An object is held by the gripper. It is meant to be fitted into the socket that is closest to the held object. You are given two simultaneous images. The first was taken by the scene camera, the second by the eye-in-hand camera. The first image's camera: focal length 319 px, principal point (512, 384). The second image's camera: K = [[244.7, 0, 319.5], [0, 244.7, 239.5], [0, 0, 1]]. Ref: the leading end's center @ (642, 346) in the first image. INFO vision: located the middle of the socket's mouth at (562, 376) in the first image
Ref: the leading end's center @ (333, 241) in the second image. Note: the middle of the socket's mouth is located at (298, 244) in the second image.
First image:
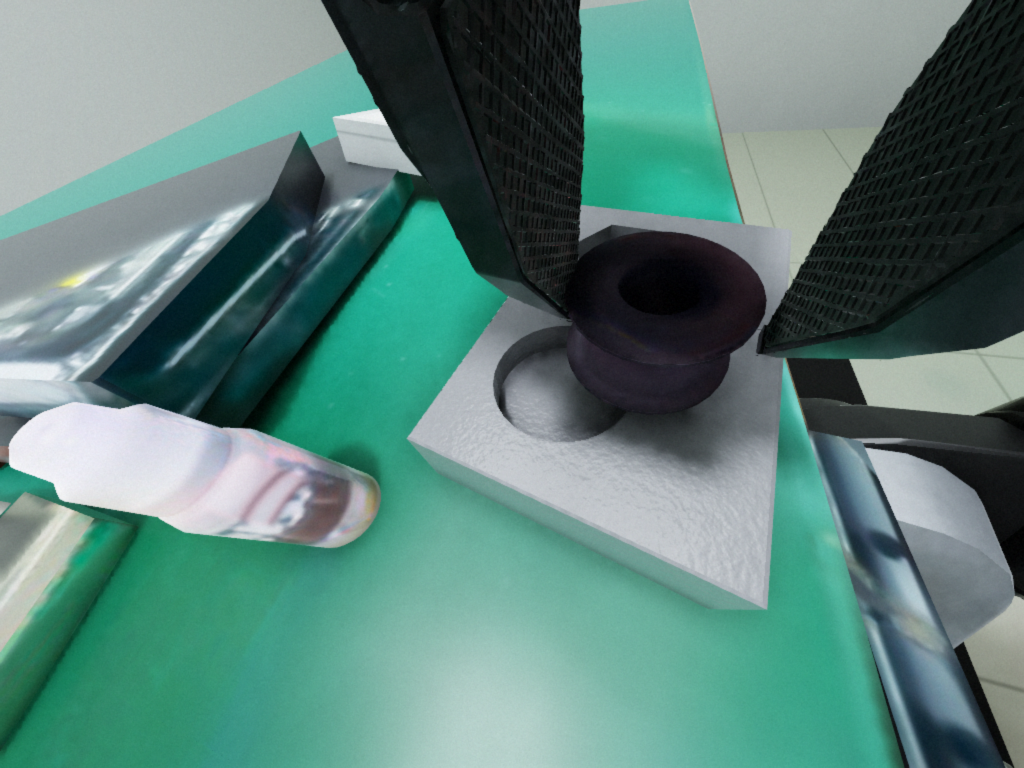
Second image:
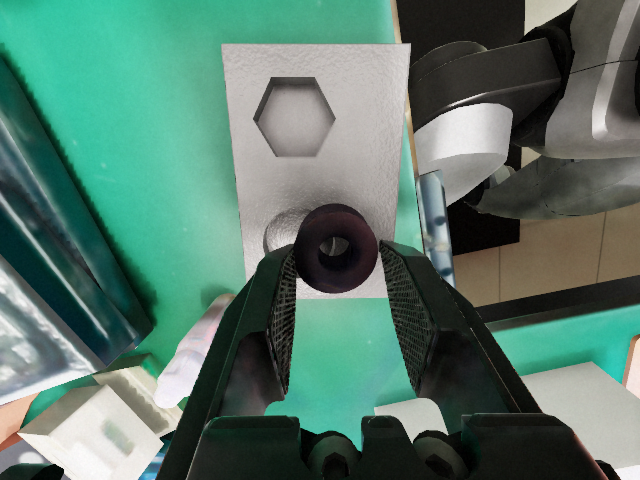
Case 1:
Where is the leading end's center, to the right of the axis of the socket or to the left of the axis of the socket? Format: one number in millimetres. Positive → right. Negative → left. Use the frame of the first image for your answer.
17
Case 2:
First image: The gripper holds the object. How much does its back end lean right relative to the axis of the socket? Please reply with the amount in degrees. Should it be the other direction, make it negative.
0.0
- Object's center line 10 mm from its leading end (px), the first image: (654, 312)
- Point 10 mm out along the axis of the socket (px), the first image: (562, 351)
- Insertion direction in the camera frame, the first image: [0.12, 0.57, 0.81]
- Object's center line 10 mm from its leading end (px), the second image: (335, 249)
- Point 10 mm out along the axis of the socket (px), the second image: (297, 251)
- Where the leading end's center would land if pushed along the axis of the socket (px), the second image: (331, 233)
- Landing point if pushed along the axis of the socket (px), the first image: (632, 379)
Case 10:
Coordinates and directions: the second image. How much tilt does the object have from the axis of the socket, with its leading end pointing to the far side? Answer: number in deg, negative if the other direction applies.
-1.3
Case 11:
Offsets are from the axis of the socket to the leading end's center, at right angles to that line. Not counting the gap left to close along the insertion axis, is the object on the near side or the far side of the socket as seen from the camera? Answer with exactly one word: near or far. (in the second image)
near
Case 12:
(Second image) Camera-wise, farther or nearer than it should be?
Nearer
